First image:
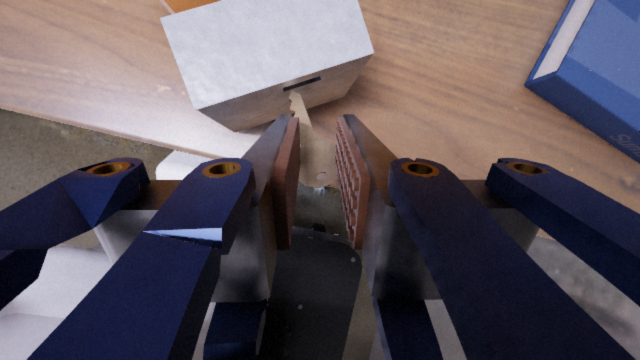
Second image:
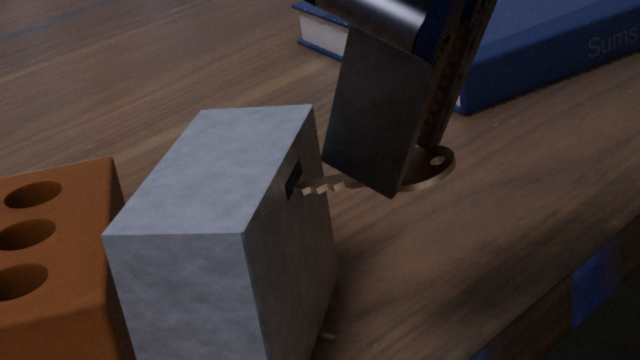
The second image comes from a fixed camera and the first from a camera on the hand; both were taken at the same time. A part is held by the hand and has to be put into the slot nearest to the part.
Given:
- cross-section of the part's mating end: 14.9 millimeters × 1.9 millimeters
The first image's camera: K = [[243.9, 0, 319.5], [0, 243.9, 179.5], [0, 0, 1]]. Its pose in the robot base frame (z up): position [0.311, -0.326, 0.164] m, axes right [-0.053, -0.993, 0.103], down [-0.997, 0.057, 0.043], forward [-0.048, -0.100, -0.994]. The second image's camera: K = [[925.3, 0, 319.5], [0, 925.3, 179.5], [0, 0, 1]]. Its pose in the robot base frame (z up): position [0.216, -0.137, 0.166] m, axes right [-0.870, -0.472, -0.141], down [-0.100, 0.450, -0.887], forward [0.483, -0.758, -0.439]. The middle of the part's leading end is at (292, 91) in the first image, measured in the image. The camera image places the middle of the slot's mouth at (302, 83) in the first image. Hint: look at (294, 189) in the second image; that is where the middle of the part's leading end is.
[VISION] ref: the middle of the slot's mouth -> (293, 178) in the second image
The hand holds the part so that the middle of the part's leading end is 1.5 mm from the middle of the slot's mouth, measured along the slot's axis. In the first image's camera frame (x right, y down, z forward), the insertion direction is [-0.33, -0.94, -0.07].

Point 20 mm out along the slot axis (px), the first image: (317, 126)
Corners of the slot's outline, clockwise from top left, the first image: (282, 87), (322, 75), (321, 79), (283, 91)
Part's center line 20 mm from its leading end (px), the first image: (306, 132)
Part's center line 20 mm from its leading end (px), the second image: (362, 177)
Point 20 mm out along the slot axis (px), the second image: (363, 176)
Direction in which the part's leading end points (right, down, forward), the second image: [-0.93, 0.17, 0.34]
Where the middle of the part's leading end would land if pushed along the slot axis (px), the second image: (289, 189)
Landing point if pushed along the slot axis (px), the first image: (291, 87)
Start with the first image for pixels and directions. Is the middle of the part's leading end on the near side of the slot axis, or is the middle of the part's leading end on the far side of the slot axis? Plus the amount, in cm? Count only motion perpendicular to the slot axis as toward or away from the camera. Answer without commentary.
0.01 cm to the near side
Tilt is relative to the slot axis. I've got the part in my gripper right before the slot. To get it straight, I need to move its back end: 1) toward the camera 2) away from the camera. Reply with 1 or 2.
2
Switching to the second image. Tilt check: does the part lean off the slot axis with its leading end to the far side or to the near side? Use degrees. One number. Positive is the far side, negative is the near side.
5
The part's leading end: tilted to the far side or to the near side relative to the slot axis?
Far side
